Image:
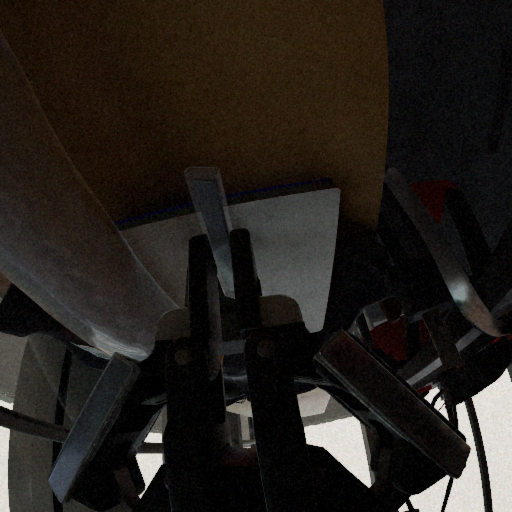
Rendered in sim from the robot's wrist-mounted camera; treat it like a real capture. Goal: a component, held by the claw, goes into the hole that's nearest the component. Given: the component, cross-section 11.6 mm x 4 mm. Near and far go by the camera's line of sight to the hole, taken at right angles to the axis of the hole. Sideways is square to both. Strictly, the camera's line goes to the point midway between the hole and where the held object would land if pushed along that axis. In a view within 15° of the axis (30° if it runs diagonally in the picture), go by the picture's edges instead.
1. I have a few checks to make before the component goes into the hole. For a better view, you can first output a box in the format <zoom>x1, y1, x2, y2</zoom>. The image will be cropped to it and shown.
<zoom>180, 240, 280, 340</zoom>
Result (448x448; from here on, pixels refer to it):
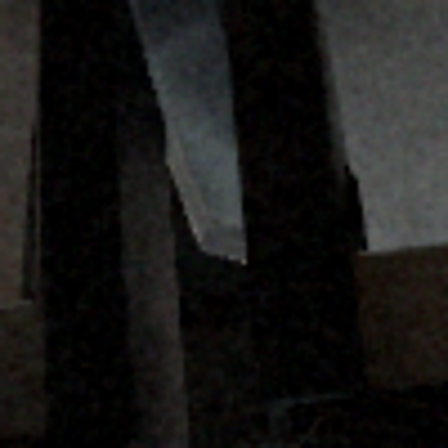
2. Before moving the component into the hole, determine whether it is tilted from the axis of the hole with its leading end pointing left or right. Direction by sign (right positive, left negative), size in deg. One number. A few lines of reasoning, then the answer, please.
Leading end at (252,250)
30 mm back along its center line: (198,67)
If it were straight, that would be at (171,79)
The difference has a component of 29.4 px right
At about 11.14 px/mm, that's 29.4 / 11.14 = 2.6 mm
Its tail end leans asin(2.6 / 30) = 5° that way, so its leading end points left
So: -5
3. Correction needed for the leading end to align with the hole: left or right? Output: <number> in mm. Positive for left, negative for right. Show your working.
Leading end at (252,250), hole at (211,287)
Gap along the axis ≈ 6.3 mm
Pushed straight in, it lands at (266,278)
Its miss has a component of 52.5 px right
Scale that way ≈ 8.69 px/mm
Offset = 52.5 / 8.69 = 6.0 mm
So: +6.0
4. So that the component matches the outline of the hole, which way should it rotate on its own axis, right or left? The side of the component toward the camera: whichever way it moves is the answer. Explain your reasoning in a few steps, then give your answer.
Across its leading end, its midline runs from (205,238) to (301,263)
Matched to the hole, that would run from (200,257) to (304,244)
So it's rolled about 25° left
So: Right
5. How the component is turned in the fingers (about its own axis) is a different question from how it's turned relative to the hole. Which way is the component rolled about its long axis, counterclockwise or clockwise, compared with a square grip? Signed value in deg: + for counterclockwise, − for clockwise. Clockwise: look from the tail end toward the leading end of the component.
-26
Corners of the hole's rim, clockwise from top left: (140,263), (281,239), (287,312), (140,335)
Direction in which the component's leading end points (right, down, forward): [0.10, 0.67, 0.74]
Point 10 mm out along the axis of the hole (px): (186,243)
